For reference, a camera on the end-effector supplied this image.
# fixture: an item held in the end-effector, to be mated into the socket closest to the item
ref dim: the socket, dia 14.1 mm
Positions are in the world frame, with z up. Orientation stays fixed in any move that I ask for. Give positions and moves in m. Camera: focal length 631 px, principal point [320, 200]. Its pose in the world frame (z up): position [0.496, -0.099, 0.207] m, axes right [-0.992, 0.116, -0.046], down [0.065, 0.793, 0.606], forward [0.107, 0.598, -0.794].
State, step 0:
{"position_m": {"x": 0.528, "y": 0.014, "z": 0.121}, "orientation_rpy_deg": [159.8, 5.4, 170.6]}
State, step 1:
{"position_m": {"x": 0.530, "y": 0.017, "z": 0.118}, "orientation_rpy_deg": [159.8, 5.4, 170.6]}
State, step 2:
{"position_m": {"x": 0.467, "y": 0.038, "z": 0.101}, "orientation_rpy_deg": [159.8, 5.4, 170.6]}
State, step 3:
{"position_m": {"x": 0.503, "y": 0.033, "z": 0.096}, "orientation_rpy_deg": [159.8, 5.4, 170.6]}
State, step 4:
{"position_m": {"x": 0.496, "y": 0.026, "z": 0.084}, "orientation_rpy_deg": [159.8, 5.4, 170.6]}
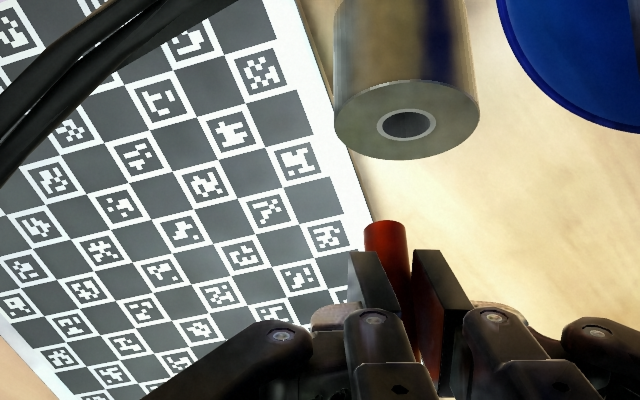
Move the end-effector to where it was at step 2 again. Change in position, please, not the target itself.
{"x": -0.029, "y": 0.012, "z": 0.017}
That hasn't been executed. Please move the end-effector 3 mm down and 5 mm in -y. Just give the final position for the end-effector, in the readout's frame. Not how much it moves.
{"x": 0.496, "y": 0.021, "z": 0.081}
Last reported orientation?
[159.8, 5.4, 170.6]
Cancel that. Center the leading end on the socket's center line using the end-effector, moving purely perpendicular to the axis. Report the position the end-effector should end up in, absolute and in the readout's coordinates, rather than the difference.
{"x": 0.488, "y": 0.019, "z": 0.088}
